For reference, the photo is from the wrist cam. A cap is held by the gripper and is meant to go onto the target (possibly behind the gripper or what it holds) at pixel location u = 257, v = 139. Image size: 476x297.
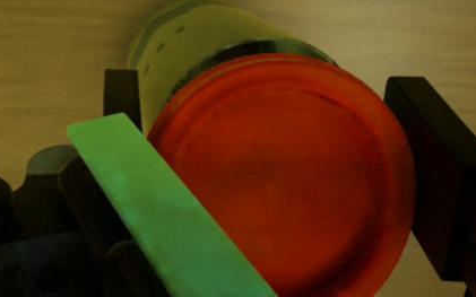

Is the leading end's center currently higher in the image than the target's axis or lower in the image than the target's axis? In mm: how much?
lower, 1.3 mm
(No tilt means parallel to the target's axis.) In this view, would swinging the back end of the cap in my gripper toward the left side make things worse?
Yes
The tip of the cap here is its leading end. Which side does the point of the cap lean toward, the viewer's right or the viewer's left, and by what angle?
The viewer's right, 4°
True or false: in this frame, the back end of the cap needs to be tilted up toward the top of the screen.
False
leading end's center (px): x=272, y=191
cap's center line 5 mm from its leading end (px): x=278, y=196
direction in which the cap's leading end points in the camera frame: [0.00, 0.01, 1.00]
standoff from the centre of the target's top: 21.5 mm
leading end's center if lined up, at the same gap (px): x=289, y=184
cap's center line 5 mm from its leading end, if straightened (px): x=280, y=203
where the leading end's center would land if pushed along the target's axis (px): x=242, y=145
